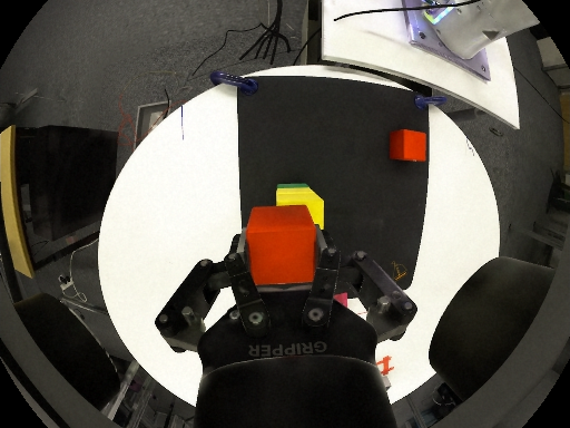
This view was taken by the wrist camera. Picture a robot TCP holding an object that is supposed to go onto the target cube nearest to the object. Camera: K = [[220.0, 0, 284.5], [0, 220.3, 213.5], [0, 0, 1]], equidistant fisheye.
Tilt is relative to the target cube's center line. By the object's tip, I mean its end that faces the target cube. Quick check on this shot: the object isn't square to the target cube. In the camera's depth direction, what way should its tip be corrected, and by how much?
Away from the camera, 8°
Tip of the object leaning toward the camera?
Yes
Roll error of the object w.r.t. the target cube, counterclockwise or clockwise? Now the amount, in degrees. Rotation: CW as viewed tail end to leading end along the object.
1 degree counterclockwise
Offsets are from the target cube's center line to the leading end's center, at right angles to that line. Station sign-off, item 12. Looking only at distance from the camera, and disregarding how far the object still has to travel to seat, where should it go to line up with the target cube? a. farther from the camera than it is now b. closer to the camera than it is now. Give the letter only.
a
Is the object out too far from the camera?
No
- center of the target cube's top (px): [301, 223]
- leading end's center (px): [280, 230]
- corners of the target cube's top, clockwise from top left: [277, 201], [323, 200], [322, 243], [279, 245]
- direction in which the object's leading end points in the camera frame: [-0.04, -0.36, 0.93]
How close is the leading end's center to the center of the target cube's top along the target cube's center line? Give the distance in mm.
Can't tell exactly at this size: probably 13 to 37 mm. A closer look would help.
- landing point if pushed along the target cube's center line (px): [280, 222]
